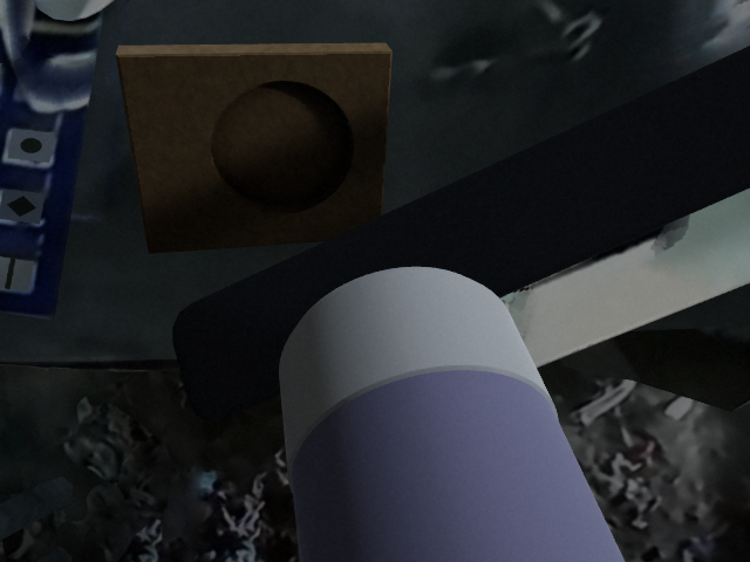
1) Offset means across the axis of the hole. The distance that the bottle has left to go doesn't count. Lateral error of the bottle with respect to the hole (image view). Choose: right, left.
Right
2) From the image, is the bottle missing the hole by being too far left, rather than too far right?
No
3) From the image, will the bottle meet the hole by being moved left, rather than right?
Yes
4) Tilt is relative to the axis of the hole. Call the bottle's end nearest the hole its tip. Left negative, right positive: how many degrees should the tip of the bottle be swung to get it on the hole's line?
-3°
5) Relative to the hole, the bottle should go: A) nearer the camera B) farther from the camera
B
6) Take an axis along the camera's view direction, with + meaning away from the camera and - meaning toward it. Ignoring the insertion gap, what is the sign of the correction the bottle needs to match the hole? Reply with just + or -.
+
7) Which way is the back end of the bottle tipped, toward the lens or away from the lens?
Away from the lens
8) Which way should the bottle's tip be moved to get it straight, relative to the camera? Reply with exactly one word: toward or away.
away
